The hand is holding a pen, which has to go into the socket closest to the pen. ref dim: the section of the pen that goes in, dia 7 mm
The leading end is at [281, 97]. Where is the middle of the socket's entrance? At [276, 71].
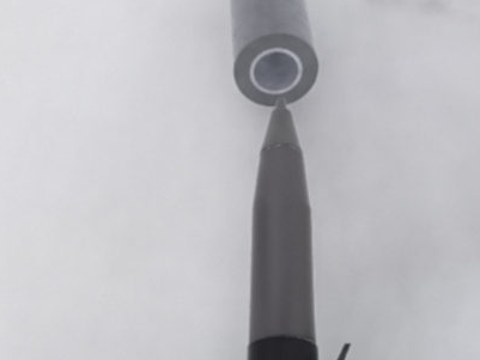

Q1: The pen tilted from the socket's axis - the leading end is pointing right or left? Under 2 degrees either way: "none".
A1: Right
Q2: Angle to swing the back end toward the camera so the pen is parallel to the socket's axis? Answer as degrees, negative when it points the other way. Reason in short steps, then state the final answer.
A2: Leading end at [281, 97]
30 mm back along its center line: [281, 260]
If it were straight, that would be at [297, 229]
The difference has a component of 34.3 px away from the camera
At about 4.66 px/mm, that's 34.3 / 4.66 = 7.4 mm
Its back end leans asin(7.4 / 30) = 14° that way, so its leading end points toward the camera
Answer: +14
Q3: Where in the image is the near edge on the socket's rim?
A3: [273, 52]
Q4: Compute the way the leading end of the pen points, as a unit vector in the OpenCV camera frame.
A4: [0.02, -0.90, 0.43]
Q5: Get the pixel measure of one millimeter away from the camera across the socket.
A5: 4.7
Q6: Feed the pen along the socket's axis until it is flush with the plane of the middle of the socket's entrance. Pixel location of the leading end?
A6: [275, 58]
